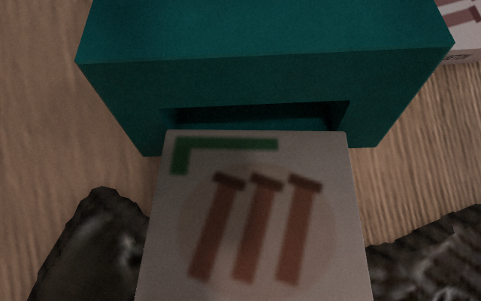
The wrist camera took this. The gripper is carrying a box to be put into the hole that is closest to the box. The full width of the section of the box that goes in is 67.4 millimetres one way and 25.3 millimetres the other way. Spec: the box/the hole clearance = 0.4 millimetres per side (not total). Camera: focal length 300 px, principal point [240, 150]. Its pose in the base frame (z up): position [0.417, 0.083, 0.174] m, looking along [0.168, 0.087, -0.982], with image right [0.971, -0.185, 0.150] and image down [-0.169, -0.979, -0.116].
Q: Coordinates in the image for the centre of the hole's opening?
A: [253, 124]
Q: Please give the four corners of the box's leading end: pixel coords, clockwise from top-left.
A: [165, 128], [346, 130], [330, 160], [179, 158]
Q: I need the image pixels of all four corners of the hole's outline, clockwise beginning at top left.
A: [157, 108], [351, 100], [333, 137], [174, 144]
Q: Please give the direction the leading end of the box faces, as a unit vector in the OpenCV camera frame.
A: [0.03, -0.87, 0.48]
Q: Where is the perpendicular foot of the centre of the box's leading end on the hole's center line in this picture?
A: [254, 134]
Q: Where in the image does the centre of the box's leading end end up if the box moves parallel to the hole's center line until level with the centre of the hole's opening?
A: [253, 136]
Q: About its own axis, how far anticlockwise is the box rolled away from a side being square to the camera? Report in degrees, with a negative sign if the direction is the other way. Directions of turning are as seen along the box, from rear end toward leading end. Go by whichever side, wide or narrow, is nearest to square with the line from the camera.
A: 0
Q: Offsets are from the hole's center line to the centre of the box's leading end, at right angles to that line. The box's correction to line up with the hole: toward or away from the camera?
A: Toward
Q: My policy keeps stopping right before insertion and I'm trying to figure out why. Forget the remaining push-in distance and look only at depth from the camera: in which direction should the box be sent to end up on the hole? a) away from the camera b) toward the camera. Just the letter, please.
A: b
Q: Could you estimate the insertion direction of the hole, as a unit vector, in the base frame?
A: [0.20, 0.91, -0.36]
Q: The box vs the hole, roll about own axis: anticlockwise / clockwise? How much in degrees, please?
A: 0°
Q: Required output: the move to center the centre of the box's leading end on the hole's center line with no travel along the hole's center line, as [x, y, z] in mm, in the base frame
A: [-1.0, 3.5, 8.2]
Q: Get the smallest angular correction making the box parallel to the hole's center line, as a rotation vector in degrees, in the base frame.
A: [1, 1, 3]
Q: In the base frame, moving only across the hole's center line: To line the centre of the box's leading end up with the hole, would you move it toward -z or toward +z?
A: +z
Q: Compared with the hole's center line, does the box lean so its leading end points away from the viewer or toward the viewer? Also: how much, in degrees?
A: 1° away
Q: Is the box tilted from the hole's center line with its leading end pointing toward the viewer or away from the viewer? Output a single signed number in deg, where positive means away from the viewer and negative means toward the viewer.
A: 1
